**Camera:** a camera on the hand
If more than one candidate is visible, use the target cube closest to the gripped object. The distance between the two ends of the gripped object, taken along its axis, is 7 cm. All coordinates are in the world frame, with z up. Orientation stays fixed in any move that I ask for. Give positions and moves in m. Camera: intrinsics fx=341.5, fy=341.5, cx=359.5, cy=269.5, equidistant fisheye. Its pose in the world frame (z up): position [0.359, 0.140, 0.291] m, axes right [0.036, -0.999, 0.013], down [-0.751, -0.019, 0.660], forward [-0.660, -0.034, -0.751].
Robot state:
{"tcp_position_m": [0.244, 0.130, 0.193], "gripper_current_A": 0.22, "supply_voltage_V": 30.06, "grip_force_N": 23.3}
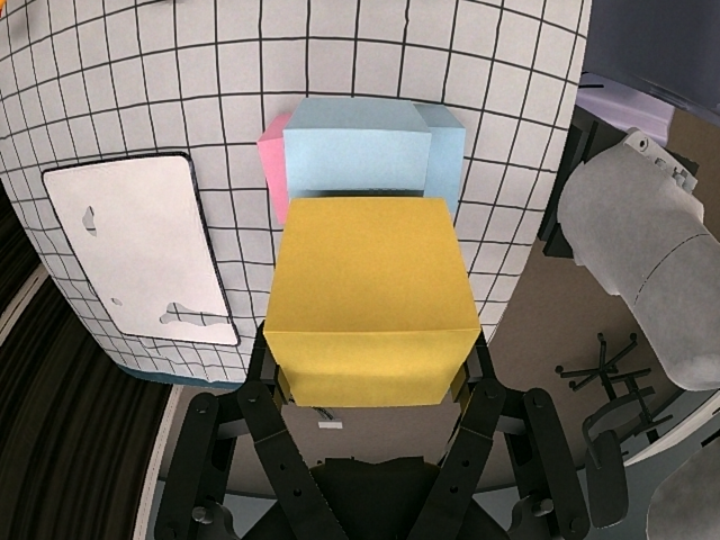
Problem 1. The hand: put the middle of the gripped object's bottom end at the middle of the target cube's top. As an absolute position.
[0.269, 0.137, 0.179]
